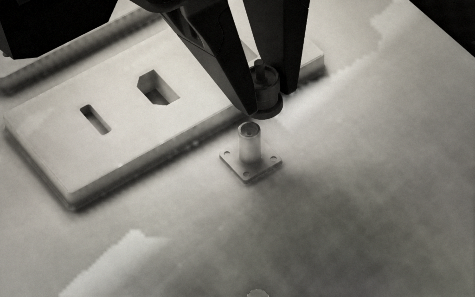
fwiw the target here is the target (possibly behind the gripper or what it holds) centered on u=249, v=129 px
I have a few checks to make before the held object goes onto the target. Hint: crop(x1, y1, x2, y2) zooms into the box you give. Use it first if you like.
crop(210, 50, 320, 160)
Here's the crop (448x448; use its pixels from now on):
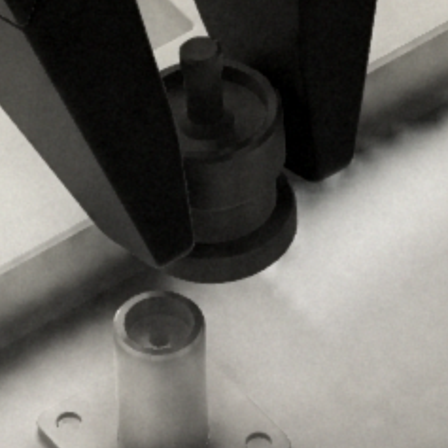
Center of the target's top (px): (158, 322)
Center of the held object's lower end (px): (215, 229)
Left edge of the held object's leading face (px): (133, 234)
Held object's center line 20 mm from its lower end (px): (201, 67)
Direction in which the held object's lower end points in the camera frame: [0.07, 0.69, 0.72]
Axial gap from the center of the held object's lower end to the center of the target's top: 2.6 mm
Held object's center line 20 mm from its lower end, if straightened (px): (210, 75)
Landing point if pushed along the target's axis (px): (216, 248)
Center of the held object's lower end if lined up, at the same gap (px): (157, 303)
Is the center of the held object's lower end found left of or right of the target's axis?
Right
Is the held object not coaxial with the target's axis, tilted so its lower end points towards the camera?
Yes
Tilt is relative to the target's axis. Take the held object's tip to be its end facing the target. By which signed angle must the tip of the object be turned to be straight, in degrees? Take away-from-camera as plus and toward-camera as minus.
+3°
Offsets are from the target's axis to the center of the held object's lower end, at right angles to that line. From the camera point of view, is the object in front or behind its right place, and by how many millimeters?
Behind, 8.7 mm
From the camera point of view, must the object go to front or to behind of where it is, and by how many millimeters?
To front, 8.7 mm
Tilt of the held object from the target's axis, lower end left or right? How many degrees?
Right, 2 deg
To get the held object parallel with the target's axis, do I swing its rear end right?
Yes
